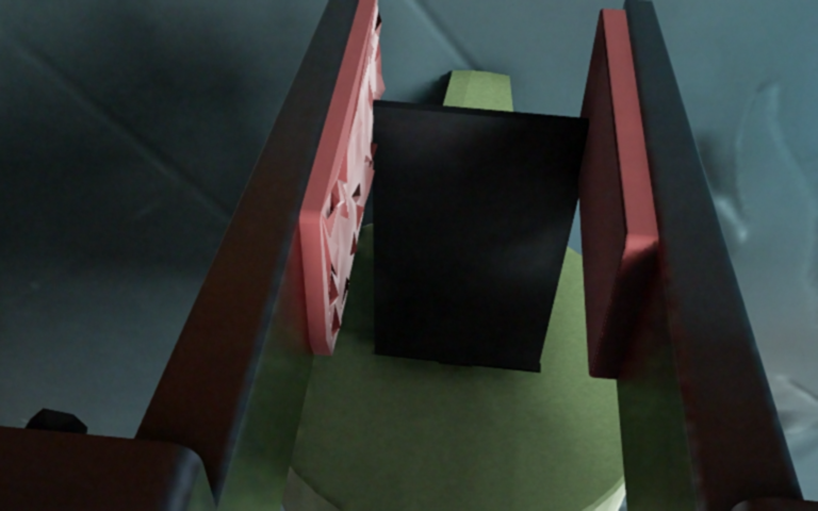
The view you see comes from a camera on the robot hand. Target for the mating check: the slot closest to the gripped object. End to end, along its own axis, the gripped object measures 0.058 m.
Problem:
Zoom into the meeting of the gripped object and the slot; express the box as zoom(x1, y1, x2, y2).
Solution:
zoom(170, 0, 680, 510)
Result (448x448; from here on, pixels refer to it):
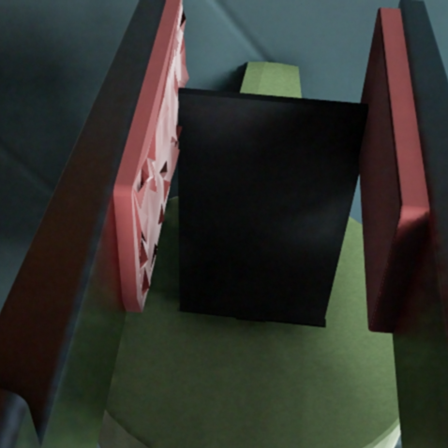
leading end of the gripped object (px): (250, 317)
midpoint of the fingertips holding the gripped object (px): (277, 61)
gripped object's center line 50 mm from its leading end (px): (271, 131)
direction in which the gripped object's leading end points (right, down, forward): [-0.02, 0.67, 0.74]
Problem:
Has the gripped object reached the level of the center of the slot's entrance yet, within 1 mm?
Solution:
yes
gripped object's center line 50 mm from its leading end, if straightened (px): (275, 127)
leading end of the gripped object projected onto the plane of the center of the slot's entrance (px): (250, 317)
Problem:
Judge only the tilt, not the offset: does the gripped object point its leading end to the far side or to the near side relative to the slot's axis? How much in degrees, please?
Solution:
far side, 1.1°
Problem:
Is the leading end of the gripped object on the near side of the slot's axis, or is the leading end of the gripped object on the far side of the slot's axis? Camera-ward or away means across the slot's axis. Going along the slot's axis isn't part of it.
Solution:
near side
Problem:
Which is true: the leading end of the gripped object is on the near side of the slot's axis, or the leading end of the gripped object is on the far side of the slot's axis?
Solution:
near side
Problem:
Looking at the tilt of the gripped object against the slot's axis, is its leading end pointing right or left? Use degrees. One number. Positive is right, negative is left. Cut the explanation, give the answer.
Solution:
0.7
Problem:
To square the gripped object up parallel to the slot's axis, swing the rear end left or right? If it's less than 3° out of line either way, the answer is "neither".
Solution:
neither
